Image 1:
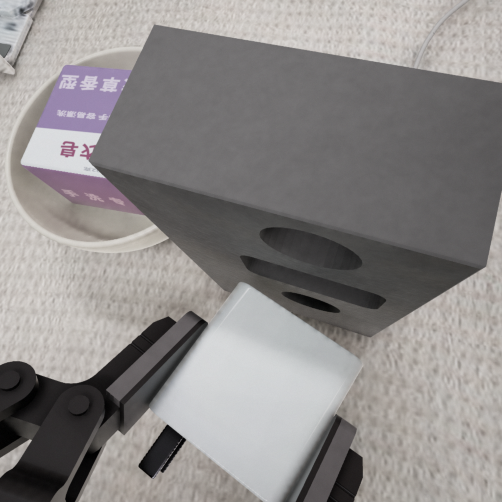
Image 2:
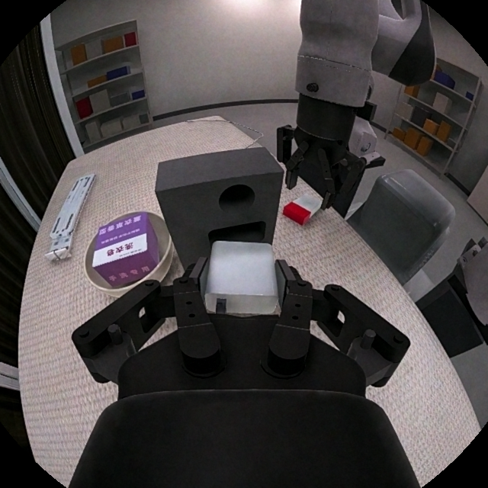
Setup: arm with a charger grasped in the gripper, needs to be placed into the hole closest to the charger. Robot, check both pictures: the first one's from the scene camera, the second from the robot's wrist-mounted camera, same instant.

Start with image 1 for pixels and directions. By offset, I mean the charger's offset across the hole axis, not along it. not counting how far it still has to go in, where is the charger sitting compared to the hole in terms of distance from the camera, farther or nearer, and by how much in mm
farther, 4.8 mm

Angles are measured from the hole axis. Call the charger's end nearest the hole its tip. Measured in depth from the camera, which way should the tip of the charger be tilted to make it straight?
Toward the camera

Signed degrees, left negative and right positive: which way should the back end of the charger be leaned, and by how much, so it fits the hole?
+15.6°

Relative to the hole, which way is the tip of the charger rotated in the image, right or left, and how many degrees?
Right, 15.6 degrees

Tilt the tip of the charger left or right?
Left
